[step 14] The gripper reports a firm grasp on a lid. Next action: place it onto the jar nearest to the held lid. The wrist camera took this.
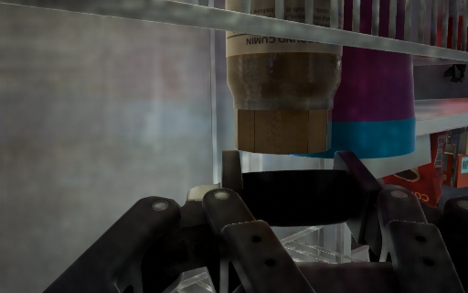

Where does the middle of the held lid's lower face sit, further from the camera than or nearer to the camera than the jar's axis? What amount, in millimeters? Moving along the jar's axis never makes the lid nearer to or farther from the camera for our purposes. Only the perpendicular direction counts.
Hard to tell from this view: somewhere between 5.0 mm nearer and 7.0 mm further. I'd look again from closer, or from another side.

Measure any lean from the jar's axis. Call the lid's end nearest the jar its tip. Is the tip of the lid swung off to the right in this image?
No.

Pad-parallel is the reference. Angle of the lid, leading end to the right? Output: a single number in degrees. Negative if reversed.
-2

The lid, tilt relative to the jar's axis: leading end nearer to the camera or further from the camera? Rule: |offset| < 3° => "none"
Further

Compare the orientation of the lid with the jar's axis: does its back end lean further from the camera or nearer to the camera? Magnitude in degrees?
Nearer, 15°
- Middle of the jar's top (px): (282, 147)
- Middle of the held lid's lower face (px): (289, 172)
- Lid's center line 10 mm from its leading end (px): (291, 197)
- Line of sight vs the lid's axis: 88°
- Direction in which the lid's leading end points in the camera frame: [-0.03, -0.99, 0.11]
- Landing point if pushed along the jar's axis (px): (290, 147)
